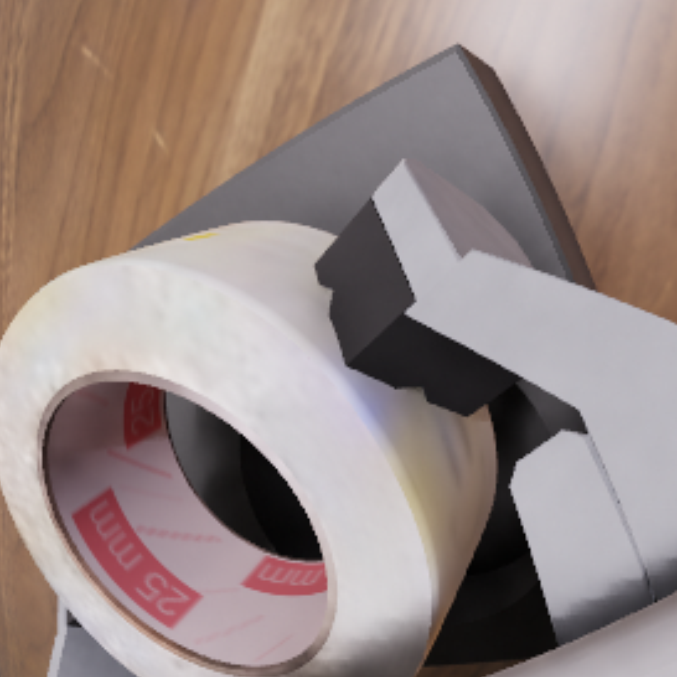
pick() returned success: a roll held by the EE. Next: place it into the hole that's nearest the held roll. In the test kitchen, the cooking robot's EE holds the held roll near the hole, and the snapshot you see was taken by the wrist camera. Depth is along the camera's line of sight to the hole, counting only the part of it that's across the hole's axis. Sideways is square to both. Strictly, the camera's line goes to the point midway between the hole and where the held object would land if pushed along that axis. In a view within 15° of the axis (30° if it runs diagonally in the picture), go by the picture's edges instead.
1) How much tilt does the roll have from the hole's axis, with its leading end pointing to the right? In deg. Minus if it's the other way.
2
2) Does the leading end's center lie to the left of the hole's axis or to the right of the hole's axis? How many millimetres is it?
Left, 20.4 mm
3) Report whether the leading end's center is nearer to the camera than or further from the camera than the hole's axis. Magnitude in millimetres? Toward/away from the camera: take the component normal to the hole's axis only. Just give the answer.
Nearer, 12.5 mm
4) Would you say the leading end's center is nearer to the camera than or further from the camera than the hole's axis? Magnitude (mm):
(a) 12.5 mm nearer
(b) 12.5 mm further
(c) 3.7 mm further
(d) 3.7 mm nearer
a
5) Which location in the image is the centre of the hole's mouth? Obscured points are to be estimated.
(387, 494)
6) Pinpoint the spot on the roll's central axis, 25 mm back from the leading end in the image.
(179, 527)
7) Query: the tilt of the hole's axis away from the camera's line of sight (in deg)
38°
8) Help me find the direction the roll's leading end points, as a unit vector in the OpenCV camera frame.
[0.52, -0.41, 0.75]
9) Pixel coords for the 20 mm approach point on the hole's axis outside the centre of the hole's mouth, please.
(348, 554)
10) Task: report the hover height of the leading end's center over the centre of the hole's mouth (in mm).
23.8 mm
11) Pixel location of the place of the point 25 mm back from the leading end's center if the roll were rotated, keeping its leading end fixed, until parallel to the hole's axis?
(182, 532)
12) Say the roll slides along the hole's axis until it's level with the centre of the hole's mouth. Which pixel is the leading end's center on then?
(337, 384)
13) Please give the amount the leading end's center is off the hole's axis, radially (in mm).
24.0 mm
